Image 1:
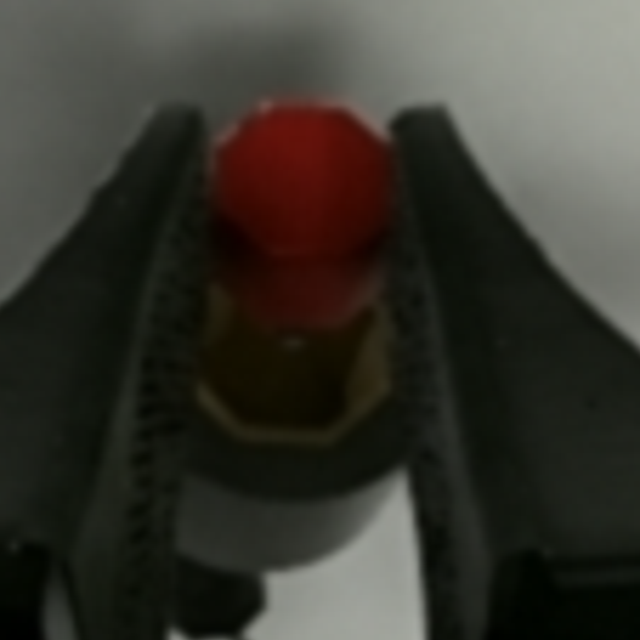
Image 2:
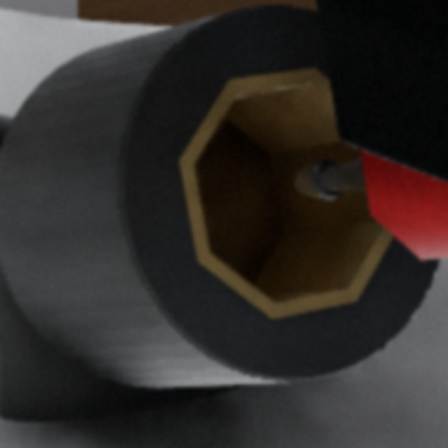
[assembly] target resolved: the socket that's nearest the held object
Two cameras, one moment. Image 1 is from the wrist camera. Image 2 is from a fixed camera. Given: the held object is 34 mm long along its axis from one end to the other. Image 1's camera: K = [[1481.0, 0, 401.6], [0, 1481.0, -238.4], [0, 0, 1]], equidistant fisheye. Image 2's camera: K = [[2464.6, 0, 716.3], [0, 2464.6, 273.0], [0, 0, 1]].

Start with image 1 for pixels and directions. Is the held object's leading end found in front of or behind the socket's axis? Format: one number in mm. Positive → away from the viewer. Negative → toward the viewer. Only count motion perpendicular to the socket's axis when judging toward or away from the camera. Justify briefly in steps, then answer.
Image 1: leading end at (291, 339), socket at (284, 341)
Image 2: leading end at (301, 183), socket at (294, 192)
Let g be the gap along the axis, d the offset away from image 1's camera, and s the offset to the right in image 1
s ≈ 0.6 mm
In image 1 it looks 0.5 mm out along the axis: 0.43 g + 0.9 d = 0.5
In image 2 it looks 0.9 mm out along the axis: 0.52 g - 0.23 d - 0.82 s = 0.9
Solving: g = 2.4 mm, d = -0.6 mm
Answer: -0.6
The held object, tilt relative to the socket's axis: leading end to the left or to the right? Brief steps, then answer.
Leading end at (291, 339)
30 mm back along its center line: (305, 200)
If it were straight, that would be at (338, 205)
The difference has a component of 32.7 px to the left
At about 11.01 px/mm, that's 32.7 / 11.01 = 3.0 mm
Its rear end leans asin(3.0 / 30) = 6° that way, so its leading end points to the right
Answer: Right
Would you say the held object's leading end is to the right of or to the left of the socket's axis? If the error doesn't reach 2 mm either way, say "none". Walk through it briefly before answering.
Leading end at (291, 339), socket at (284, 341)
Gap along the axis ≈ 2.4 mm
Pushed straight in, it lands at (288, 348)
Its miss has a component of 5.9 px to the right
Scale that way ≈ 9.2 px/mm
Offset = 5.9 / 9.2 = 0.6 mm
Answer: none
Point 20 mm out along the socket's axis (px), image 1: (312, 259)
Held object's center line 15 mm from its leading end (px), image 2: (397, 169)
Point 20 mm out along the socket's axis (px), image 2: (405, 175)
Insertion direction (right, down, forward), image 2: [-0.65, 0.05, 0.76]
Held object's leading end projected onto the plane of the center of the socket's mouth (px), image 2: (288, 185)
